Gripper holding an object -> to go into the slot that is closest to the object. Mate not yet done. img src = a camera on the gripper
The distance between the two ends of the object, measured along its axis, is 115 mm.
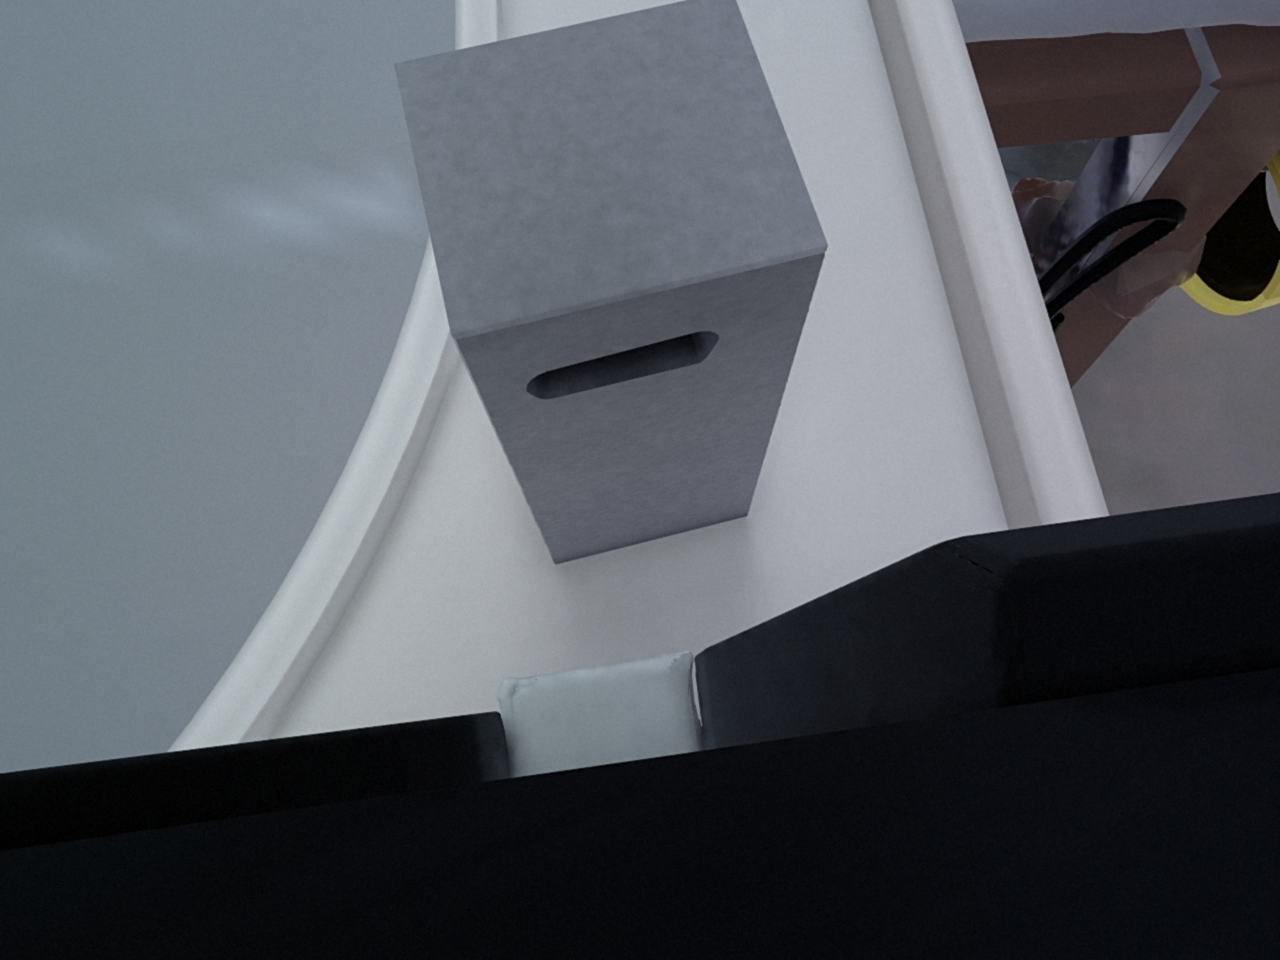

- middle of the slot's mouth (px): [622, 366]
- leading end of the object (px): [593, 662]
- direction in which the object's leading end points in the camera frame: [-0.13, -0.91, 0.40]
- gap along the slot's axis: 34 mm
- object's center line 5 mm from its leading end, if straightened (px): [604, 706]
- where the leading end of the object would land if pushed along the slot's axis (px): [531, 398]
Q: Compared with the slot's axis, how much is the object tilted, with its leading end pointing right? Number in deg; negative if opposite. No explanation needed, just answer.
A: 6
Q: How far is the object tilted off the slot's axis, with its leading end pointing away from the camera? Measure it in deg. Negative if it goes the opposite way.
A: 4
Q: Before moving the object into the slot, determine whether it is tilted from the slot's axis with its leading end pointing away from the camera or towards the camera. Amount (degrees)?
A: 4° away
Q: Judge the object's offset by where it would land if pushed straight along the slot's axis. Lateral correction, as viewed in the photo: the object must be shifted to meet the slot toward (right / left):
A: Right
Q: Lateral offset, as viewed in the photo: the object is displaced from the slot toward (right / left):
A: Left
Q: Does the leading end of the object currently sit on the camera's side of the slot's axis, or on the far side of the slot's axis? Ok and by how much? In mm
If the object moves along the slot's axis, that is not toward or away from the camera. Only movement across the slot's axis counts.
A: 2 mm to the far side
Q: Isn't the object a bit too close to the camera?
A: No
